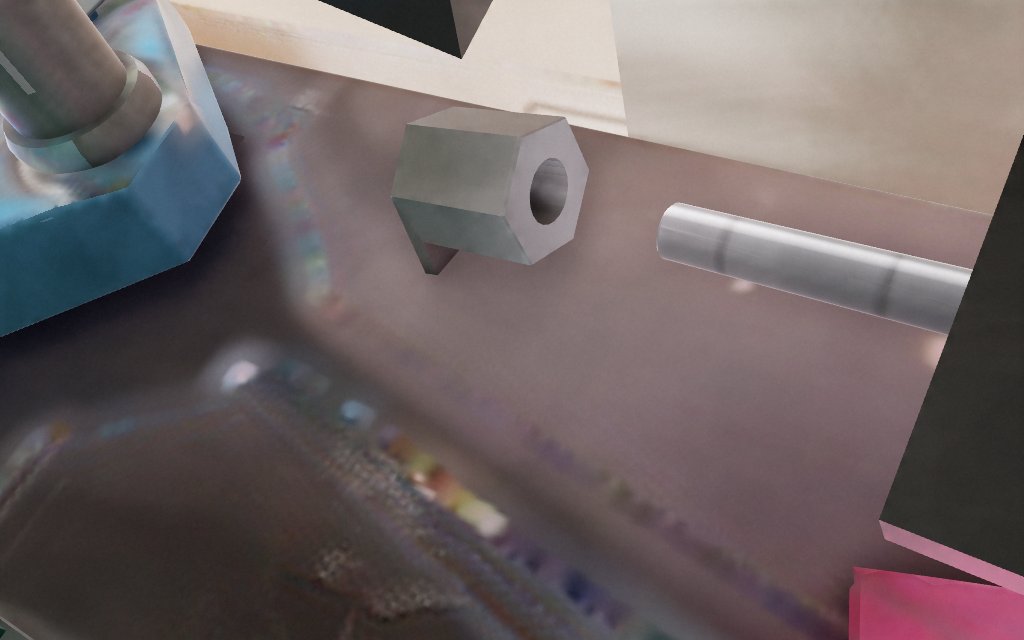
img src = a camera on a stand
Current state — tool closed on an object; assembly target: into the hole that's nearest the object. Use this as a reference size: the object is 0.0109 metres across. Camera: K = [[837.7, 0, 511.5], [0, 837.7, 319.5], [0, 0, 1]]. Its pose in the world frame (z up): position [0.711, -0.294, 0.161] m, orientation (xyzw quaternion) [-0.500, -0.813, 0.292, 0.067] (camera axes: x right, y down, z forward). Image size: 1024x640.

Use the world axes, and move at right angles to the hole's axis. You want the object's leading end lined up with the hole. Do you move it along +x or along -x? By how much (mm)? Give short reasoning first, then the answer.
Move toward the bottom of the picture ≈ -3.8 mm, along [0.78, 0.13, -0.62]
Move to the far side ≈ 2.2 mm, along [-0.63, 0.16, -0.76]
x: -3.8 × 0.78 + 2.2 × -0.63 = -4.4 mm
=> -x, 4.4 mm
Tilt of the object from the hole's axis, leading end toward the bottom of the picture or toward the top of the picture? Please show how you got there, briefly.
Leading end at (668, 230)
30 mm back along its center line: (825, 269)
If it were straight, that would be at (826, 256)
The difference has a component of 12.5 px toward the bottom of the picture
At about 5.88 px/mm, that's 12.5 / 5.88 = 2.1 mm
Its rear end leans asin(2.1 / 30) = 4° that way, so its leading end points toward the top of the picture
=> Up
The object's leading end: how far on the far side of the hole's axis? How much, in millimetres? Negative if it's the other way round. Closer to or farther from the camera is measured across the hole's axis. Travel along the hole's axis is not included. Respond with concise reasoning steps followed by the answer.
Leading end at (668, 230), hole at (549, 191)
Gap along the axis ≈ 29.8 mm
Pushed straight in, it lands at (540, 208)
Its miss has a component of 5.9 px to the near side
Scale that way ≈ 2.63 px/mm
Offset = 5.9 / 2.63 = 2.2 mm
=> -2.2
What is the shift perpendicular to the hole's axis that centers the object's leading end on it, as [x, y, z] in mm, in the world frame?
[-4.3, -0.1, 0.6]
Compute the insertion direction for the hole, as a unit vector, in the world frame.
[0.00, -0.98, -0.20]
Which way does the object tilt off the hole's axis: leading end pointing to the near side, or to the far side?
Near side
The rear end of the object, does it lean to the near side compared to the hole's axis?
No
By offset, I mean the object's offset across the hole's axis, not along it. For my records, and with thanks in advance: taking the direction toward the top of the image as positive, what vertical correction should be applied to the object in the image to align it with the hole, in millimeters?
+3.8 mm
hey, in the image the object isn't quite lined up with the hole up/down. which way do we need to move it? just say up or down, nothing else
up
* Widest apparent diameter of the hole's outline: 67 px
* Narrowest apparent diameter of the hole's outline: 37 px
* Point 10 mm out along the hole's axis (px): (589, 197)
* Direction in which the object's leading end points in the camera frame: [-0.80, -0.28, 0.52]
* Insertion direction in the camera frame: [-0.80, -0.21, 0.56]
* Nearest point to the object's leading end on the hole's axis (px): (676, 211)
